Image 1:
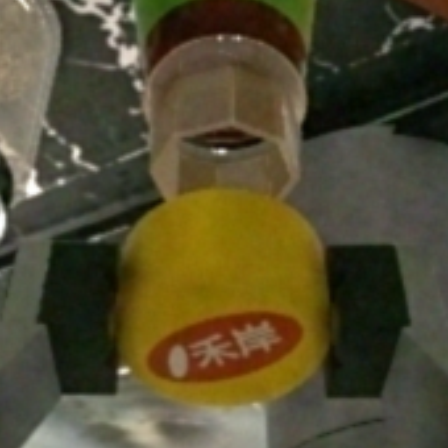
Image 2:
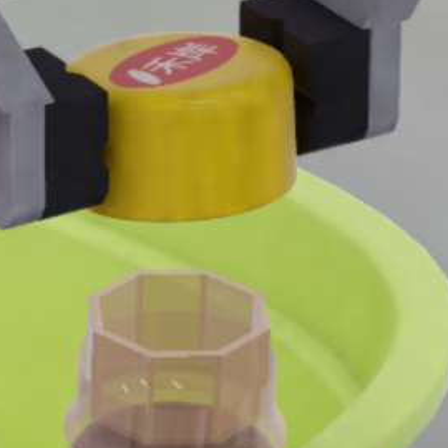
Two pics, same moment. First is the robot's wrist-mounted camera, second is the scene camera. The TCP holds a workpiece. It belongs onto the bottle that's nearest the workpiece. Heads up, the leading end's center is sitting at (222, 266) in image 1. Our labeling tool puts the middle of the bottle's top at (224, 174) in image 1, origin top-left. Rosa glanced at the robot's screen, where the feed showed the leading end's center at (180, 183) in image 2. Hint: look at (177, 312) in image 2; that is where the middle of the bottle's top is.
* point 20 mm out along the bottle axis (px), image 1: (224, 268)
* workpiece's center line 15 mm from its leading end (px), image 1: (223, 338)
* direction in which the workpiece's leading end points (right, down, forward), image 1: [0.03, -0.50, 0.86]
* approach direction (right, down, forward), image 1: [0.03, -0.64, 0.77]
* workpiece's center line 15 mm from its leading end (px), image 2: (174, 76)
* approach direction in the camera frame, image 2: [-0.03, 0.87, 0.50]
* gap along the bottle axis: 20 mm
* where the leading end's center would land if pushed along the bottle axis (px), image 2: (175, 312)
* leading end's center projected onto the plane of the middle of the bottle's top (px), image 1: (222, 174)
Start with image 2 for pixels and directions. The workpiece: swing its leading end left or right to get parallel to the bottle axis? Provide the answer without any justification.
left
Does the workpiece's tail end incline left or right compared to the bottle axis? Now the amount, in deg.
left, 4.8 degrees
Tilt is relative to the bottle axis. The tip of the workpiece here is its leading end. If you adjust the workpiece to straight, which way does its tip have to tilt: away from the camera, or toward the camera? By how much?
Away from the camera, 8.2 degrees
